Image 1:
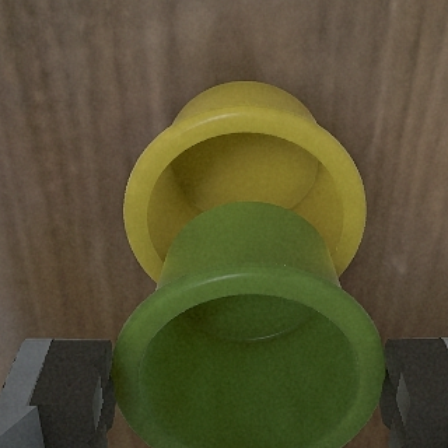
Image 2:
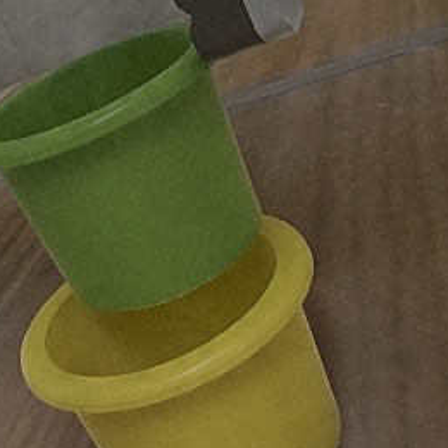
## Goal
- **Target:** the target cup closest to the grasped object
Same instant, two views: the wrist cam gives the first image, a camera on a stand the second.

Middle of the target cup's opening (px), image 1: (246, 223)
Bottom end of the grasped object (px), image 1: (248, 273)
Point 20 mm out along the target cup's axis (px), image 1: (246, 276)
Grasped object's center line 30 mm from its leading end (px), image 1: (249, 362)
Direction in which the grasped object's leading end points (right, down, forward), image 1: [-0.05, -0.47, 0.88]
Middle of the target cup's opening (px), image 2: (155, 291)
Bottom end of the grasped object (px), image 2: (165, 248)
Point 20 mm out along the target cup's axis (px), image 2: (109, 196)
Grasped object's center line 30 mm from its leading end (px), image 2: (100, 113)
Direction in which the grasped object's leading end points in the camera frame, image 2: [0.43, 0.86, 0.29]
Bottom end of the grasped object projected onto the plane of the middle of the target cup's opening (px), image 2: (167, 254)
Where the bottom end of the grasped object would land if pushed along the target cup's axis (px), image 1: (248, 270)
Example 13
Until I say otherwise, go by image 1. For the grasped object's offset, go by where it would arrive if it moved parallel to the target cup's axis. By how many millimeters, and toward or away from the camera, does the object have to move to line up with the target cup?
13.1 mm toward the camera.
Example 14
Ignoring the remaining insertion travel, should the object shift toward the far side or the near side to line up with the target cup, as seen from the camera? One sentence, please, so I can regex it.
It should shift toward the near side.
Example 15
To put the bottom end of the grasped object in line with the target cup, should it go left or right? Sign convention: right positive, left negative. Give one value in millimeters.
-0.4
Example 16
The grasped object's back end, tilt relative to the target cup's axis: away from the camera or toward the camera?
Toward
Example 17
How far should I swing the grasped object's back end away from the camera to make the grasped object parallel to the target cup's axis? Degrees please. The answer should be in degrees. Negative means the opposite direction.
+2
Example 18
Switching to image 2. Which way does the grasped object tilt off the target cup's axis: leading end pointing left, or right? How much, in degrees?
0°
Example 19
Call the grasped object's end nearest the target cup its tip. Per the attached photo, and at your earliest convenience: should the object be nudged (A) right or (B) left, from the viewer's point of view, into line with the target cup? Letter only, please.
B
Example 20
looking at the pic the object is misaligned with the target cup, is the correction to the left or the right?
to the left
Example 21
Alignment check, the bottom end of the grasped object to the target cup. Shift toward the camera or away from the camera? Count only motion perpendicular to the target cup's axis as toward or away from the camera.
Toward
